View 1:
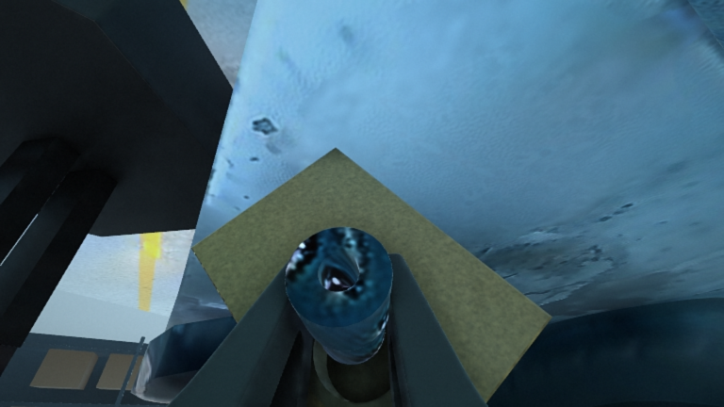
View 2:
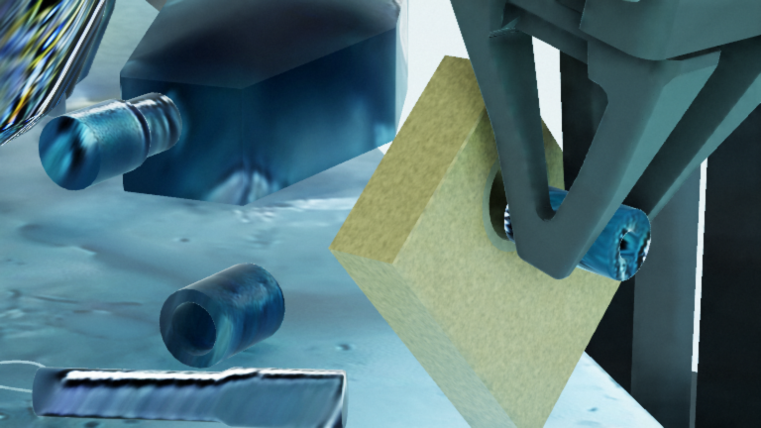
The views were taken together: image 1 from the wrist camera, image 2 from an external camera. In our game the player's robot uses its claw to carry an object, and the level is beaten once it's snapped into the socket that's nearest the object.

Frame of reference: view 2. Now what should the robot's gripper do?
Swing the object's back end 4° up in the image, pivoting on its leading end. Shift the object 4 mm up in the image and 3 mm towards the camera. Then slide it straight in.
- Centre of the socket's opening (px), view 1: [358, 348]
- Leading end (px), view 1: [352, 328]
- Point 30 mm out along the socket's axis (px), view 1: [338, 316]
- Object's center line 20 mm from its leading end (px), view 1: [345, 299]
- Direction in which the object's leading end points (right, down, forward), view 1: [0.05, 0.62, 0.79]
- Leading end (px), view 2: [524, 212]
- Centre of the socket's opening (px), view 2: [516, 196]
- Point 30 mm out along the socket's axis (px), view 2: [617, 217]
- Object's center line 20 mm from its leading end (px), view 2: [587, 232]
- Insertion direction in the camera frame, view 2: [-0.77, -0.17, 0.62]
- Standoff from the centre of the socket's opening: 1 mm
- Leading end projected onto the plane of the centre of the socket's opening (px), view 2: [519, 211]
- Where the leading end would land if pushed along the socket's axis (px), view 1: [353, 330]
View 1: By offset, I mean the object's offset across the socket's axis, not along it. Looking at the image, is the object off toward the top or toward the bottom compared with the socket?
It's off toward the top of the image.
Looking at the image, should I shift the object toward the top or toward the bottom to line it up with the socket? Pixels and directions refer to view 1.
Shift it toward the bottom of the image.
